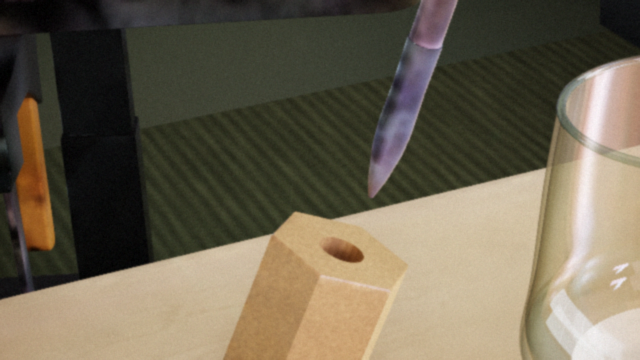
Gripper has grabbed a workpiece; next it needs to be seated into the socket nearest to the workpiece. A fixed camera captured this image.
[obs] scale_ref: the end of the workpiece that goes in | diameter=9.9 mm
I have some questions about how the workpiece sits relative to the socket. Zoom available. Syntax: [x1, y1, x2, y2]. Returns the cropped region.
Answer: [260, 40, 500, 280]
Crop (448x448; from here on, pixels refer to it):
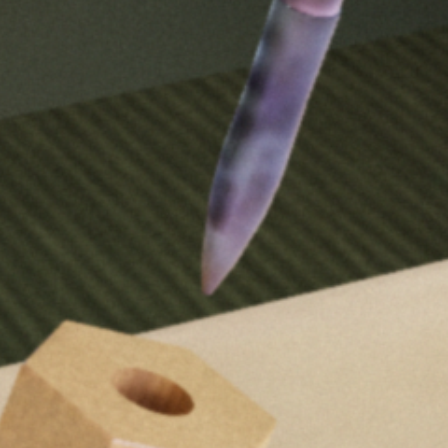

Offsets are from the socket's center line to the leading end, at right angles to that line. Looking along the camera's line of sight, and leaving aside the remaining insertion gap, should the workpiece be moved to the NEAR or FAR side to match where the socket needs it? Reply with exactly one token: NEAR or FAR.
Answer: NEAR

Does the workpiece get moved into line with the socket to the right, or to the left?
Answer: left

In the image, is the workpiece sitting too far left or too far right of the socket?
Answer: Right

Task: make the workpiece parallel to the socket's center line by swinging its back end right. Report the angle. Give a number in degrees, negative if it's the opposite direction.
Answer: 3

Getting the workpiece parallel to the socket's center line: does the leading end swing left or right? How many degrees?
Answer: left, 3 degrees

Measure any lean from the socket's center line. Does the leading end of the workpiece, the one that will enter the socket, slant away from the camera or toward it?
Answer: away

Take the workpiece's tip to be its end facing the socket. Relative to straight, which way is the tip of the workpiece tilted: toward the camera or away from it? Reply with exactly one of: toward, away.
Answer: away

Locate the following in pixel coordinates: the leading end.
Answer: [206, 292]

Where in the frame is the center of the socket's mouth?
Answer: [152, 391]

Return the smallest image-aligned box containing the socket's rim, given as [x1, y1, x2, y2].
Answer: [110, 367, 193, 415]

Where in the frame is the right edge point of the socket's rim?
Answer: [194, 408]

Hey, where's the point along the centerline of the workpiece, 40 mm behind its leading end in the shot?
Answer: [286, 64]

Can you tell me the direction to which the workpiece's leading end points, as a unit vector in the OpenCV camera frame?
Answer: [-0.28, 0.83, 0.48]

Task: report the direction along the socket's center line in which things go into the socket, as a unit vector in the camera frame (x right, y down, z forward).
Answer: [-0.34, 0.86, 0.38]

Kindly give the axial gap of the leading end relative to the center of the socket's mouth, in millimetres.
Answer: 16 mm

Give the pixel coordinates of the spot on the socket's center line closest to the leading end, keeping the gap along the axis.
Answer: [188, 302]

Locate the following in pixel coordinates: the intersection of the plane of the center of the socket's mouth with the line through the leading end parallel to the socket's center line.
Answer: [170, 380]

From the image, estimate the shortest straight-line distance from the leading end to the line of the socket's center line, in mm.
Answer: 7 mm
